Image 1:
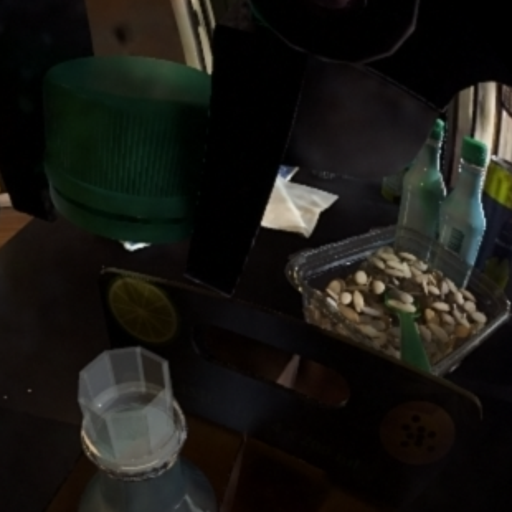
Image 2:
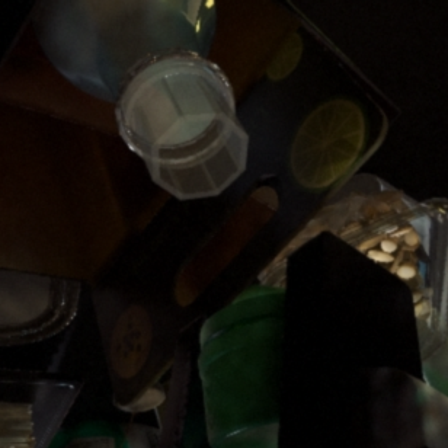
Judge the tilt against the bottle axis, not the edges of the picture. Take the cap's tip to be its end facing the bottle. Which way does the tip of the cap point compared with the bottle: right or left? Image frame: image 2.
Right
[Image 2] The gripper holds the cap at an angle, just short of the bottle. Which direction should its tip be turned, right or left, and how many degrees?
Left, 16 degrees
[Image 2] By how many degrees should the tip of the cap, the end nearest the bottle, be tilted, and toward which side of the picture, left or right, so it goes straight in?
16° to the left
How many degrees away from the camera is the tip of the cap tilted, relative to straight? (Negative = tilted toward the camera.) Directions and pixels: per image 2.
-8°
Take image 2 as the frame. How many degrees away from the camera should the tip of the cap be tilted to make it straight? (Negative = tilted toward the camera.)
8°
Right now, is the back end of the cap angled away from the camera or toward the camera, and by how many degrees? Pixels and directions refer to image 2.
Away from the camera, 8 degrees
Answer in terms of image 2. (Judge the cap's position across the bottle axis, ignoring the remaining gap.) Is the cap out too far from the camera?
Yes
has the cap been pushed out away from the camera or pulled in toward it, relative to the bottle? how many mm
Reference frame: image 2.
pushed out away from the camera, 7.8 mm
